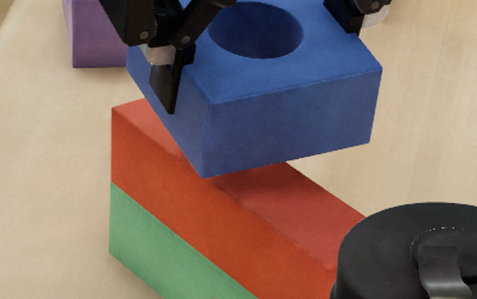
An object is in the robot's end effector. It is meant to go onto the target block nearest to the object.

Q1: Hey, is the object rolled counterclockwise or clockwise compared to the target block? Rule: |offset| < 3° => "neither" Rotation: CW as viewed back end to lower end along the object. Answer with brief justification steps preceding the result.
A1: Across its lower end, its midline runs from x=161, y=123 to x=328, y=89
Matched to the target block, that would run from x=169, y=133 to x=319, y=80
So it's rolled about 11° clockwise
So: clockwise
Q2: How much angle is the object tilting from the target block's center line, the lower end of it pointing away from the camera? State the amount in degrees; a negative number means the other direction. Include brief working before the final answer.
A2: If it were straight, the object would be seen about 61° from end-on
It's seen about 53° from end-on
Its back end leans 61 - 53 = 8° closer to the camera, so its lower end points farther from the camera
So: 8
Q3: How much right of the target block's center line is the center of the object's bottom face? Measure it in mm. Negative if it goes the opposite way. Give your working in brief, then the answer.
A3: Lower end at x=246, y=106, target block at x=250, y=171
Gap along the axis ≈ 27.7 mm
Pushed straight on, it lands at x=243, y=165
Its miss has a component of 7.2 px left
Scale that way ≈ 2.44 px/mm
Offset = 7.2 / 2.44 = 3.0 mm
So: -3.0
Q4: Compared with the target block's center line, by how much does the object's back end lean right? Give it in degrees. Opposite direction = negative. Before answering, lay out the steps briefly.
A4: Lower end at x=246, y=106
30 mm back along its center line: x=254, y=46
If it were straight, that would be at x=249, y=40
The difference has a component of 5.2 px right
At about 2.52 px/mm, that's 5.2 / 2.52 = 2.1 mm
Its back end leans asin(2.1 / 30) = 4° that way, so its lower end points left
So: 4
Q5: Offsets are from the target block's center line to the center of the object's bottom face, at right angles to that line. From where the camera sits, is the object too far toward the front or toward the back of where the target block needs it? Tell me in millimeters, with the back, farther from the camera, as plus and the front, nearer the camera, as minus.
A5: +4.5 mm
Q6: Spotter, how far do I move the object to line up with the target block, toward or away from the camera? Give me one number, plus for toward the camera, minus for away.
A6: +4.5 mm
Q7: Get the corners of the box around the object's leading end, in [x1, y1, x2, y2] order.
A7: [123, 37, 371, 181]
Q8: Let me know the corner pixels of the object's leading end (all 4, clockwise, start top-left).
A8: x=123, y=68, x=288, y=37, x=371, y=144, x=201, y=181
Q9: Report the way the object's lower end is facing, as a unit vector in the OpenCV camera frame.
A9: [-0.10, 0.75, 0.65]
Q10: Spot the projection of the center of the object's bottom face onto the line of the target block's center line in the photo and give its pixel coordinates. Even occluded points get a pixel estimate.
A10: x=253, y=112
